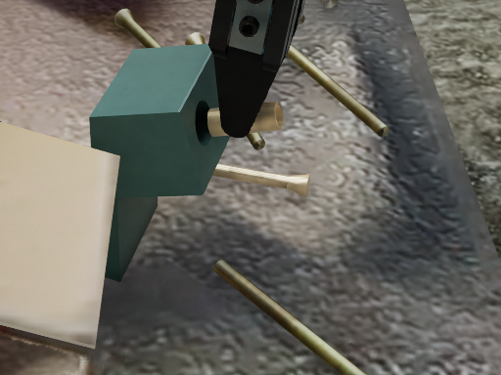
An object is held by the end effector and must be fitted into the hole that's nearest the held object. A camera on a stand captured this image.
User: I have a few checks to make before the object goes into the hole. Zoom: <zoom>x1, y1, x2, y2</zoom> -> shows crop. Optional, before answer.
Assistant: <zoom>140, 60, 280, 200</zoom>
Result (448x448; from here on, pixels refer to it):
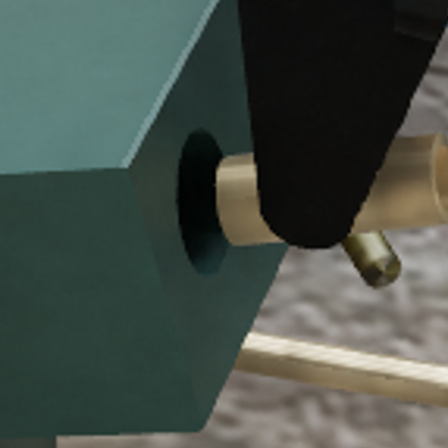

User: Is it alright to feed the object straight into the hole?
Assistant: Not yet. Swing the object's rear end 3 degrees down in the image, pivoting on its leading end. Then slide it straight in.

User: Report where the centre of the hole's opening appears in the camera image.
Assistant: x=204, y=202

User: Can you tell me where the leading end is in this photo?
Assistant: x=232, y=201

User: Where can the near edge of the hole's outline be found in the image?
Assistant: x=176, y=204

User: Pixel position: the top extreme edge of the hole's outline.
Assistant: x=200, y=127

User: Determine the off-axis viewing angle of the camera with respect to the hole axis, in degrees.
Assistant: 69

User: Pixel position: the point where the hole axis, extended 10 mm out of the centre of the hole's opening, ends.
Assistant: x=306, y=197

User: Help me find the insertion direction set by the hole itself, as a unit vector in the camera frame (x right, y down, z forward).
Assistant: [-0.95, 0.03, 0.32]

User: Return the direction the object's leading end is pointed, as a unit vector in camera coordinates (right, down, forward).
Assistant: [-0.94, 0.08, 0.33]

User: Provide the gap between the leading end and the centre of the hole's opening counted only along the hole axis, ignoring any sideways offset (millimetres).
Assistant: 2.7

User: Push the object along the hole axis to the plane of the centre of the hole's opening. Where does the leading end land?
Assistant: x=205, y=202
